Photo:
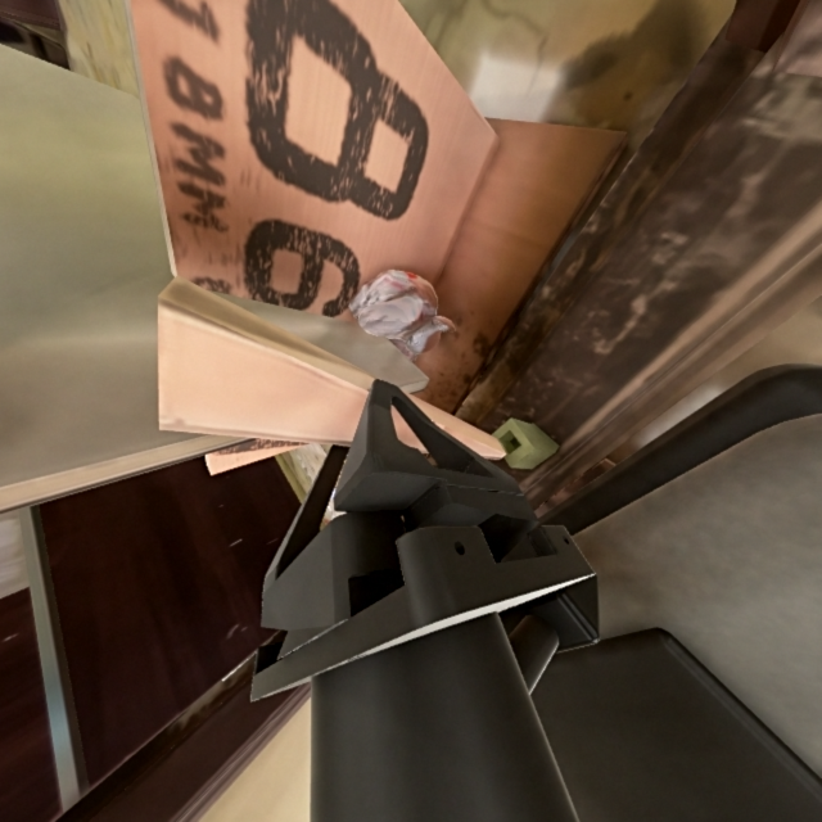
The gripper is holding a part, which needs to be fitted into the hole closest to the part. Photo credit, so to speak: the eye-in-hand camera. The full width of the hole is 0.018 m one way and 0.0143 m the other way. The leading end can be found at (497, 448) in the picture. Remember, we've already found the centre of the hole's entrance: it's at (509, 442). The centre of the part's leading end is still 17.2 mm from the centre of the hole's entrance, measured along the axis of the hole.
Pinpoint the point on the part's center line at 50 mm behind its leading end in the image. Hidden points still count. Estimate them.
(459, 439)
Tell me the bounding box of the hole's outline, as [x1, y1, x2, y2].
[498, 429, 521, 454]
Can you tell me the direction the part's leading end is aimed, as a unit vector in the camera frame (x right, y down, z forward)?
[0.78, 0.24, 0.58]
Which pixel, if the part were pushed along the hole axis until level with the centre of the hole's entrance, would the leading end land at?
(508, 450)
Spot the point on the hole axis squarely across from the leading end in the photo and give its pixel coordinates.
(499, 440)
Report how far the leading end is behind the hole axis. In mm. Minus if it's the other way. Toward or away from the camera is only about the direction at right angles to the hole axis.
0.4
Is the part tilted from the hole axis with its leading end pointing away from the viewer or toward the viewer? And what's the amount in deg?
Toward, 3°
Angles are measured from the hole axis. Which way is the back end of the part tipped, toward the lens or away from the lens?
Away from the lens
